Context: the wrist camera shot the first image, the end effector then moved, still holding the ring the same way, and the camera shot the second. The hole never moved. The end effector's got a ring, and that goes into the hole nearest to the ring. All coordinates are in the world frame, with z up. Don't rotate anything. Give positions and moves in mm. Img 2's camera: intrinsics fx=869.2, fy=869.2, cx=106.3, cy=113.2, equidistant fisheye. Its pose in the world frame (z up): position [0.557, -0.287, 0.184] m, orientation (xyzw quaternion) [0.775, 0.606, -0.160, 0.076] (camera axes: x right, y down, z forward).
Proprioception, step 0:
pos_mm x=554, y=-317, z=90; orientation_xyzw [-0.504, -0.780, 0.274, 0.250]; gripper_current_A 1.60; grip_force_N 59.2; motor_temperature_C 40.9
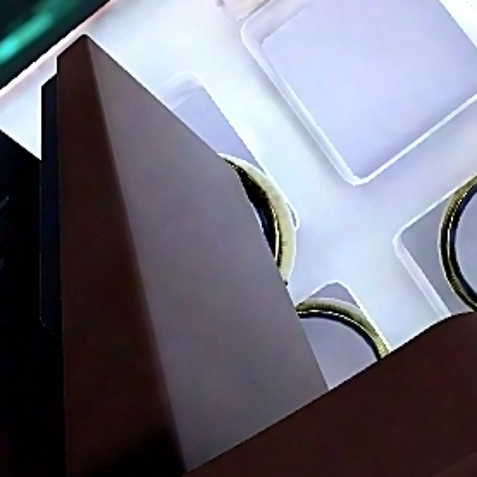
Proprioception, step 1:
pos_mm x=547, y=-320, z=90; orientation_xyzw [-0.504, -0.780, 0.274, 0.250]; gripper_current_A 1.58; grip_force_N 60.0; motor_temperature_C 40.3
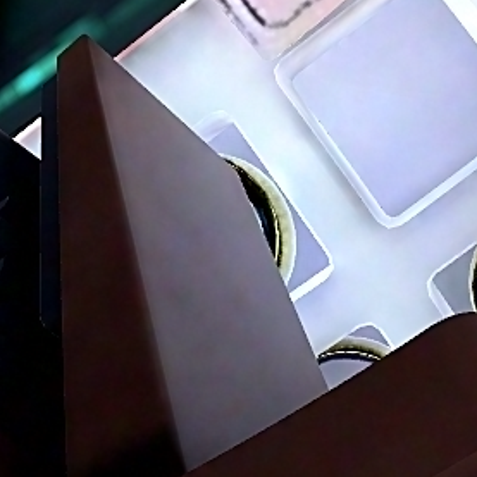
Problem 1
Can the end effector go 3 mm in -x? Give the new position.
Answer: x=544, y=-320, z=90

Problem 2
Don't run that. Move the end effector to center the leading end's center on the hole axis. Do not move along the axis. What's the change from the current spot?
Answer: x=0, y=-3, z=0
